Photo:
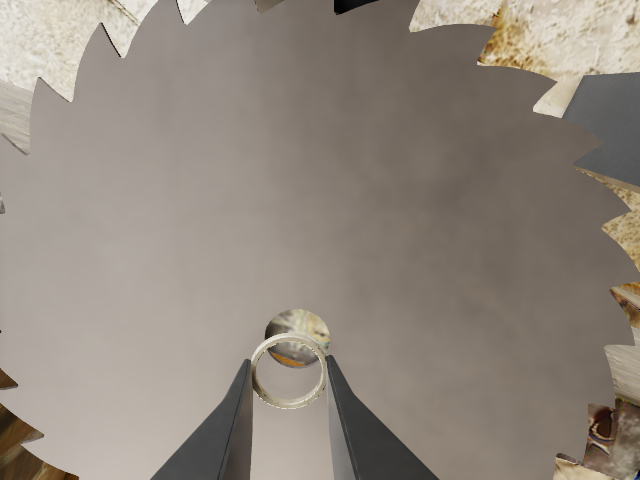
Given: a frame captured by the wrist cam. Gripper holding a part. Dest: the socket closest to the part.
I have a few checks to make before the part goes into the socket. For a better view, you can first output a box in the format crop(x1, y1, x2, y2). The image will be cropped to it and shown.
crop(160, 240, 380, 460)
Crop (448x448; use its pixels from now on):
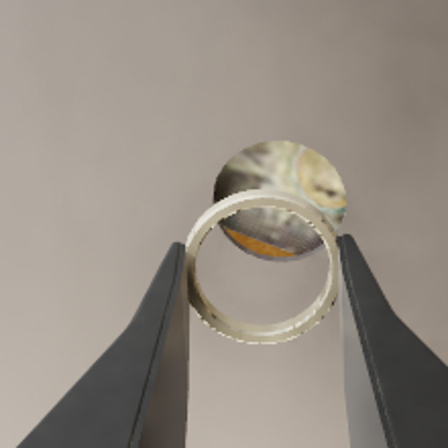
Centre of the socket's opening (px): [279, 202]
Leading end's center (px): [262, 263]
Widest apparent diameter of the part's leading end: 159 px
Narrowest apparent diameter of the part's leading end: 146 px
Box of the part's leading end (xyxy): [183, 189, 341, 335]
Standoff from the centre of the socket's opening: 37 mm
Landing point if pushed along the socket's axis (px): [278, 177]

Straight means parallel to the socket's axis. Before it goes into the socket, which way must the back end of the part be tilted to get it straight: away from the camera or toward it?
The back end must be tilted 6° away from the camera.

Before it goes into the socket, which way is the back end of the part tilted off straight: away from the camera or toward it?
The back end is tilted 6° toward the camera.

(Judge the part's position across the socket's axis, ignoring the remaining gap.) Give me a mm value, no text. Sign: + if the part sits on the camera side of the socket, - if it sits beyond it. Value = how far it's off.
6

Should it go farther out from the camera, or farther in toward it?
Farther out from the camera, 6 mm.
